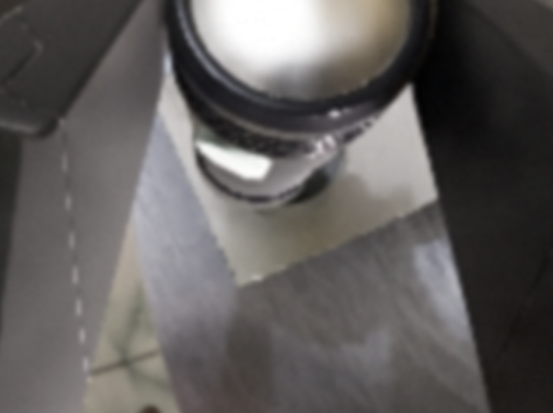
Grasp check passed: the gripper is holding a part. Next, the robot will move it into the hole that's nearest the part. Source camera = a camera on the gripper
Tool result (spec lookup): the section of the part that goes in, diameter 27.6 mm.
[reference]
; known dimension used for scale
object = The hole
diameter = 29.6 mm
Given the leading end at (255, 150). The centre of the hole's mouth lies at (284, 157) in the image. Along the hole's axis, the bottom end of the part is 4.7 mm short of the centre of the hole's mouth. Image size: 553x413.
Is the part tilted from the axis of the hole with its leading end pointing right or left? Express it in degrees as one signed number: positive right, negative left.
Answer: -6
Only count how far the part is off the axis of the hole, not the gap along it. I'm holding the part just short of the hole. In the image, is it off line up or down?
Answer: up
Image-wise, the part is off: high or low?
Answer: High
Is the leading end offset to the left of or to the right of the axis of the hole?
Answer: Left
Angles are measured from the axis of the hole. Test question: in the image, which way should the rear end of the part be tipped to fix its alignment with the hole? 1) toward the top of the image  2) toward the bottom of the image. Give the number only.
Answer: 2
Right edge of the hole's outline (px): (347, 156)
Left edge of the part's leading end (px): (194, 148)
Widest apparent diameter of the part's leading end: 121 px
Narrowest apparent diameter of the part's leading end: 115 px
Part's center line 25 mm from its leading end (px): (261, 129)
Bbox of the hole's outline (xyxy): [220, 95, 347, 218]
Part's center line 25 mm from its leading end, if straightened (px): (249, 164)
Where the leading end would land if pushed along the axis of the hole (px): (256, 148)
